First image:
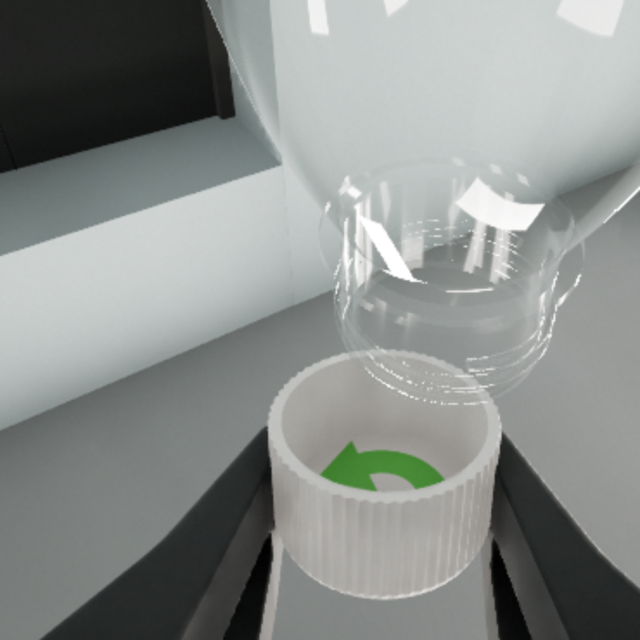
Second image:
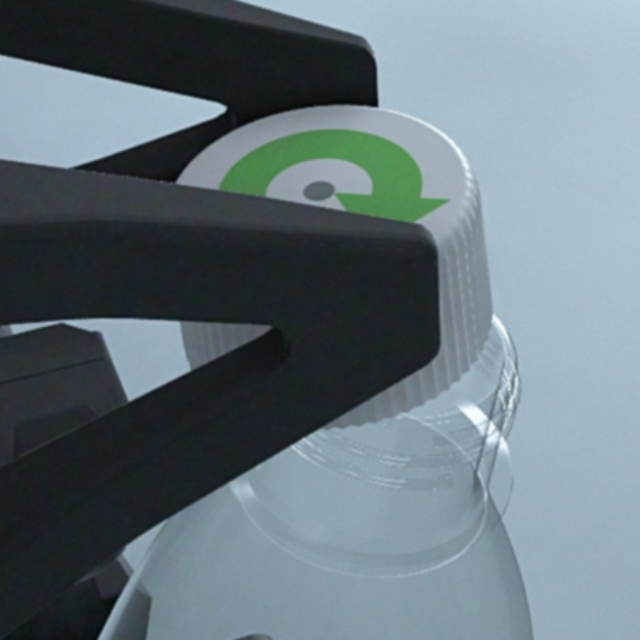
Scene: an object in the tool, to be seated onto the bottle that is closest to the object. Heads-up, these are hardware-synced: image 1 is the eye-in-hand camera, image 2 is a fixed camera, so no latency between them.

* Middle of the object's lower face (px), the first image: (384, 414)
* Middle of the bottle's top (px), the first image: (440, 327)
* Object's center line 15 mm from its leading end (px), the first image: (382, 499)
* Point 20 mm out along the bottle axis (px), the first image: (431, 415)
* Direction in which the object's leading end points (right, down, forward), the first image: [0.02, -0.93, -0.37]
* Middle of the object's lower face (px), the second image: (338, 322)
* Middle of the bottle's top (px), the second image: (392, 340)
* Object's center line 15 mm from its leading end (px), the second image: (322, 207)
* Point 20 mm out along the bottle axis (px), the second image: (425, 189)
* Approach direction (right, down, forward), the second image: [-0.19, 0.81, 0.55]
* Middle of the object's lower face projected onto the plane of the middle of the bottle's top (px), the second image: (326, 385)
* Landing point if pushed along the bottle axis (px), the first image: (386, 374)
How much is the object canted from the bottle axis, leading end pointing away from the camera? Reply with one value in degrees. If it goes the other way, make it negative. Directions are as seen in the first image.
15
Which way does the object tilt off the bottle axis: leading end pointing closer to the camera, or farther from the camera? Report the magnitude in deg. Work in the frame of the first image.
Farther, 15°
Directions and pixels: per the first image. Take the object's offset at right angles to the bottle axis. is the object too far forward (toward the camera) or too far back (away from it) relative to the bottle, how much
too far forward, 9.0 mm
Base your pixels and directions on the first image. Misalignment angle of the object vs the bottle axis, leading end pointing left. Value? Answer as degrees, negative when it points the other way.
1
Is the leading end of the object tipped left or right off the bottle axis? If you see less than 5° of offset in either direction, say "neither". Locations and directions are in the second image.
Right
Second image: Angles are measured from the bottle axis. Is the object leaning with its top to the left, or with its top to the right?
Top to the left
